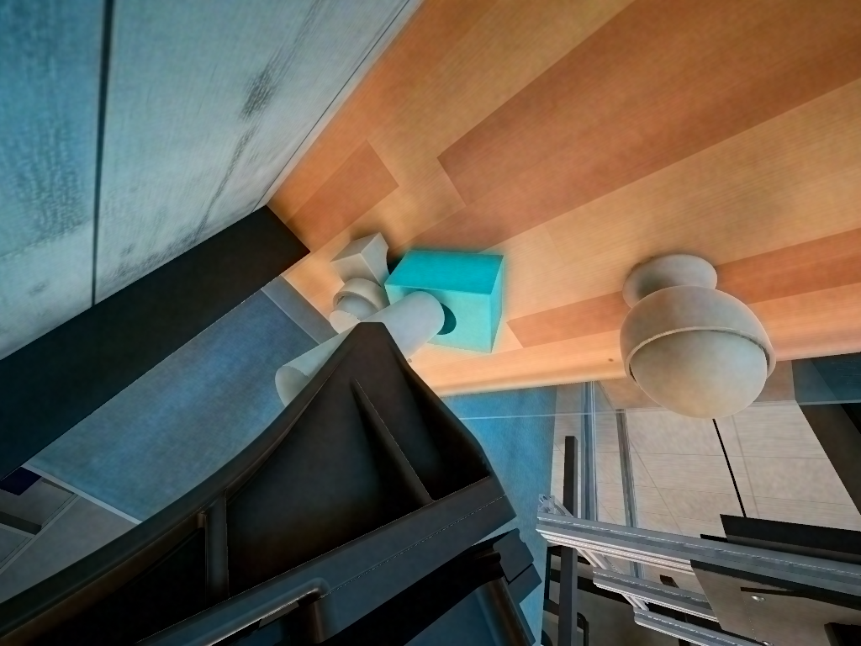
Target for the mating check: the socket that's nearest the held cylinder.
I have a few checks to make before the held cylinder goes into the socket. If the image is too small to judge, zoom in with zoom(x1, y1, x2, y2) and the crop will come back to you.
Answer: zoom(380, 280, 500, 400)
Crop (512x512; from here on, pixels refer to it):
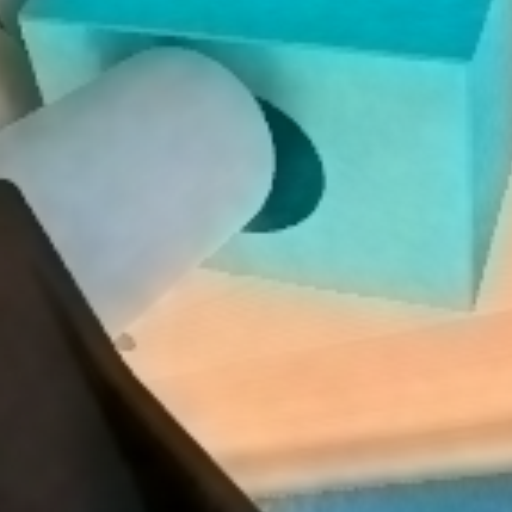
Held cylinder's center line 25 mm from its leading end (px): (86, 213)
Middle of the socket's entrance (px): (228, 161)
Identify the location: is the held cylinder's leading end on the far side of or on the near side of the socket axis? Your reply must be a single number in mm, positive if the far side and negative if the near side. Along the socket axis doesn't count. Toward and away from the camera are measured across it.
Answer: -5.0
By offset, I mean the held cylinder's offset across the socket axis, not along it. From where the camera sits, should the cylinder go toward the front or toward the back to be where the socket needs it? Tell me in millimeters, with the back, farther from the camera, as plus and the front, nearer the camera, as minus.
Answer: +5.0 mm
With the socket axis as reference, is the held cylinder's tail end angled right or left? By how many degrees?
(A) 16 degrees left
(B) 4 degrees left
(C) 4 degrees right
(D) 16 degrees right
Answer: A
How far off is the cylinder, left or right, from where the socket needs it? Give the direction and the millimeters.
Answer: 6.9 mm left
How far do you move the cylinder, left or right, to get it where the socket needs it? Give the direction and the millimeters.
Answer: 6.9 mm right
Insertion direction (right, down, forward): [0.33, -0.68, 0.66]
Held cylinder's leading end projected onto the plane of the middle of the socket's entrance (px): (197, 119)
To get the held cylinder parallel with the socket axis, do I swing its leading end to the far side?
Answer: No
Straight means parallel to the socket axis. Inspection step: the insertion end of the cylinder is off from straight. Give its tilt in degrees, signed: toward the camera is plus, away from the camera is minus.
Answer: -14°
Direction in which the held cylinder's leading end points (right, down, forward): [0.48, -0.38, 0.79]
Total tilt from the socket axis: 21 degrees
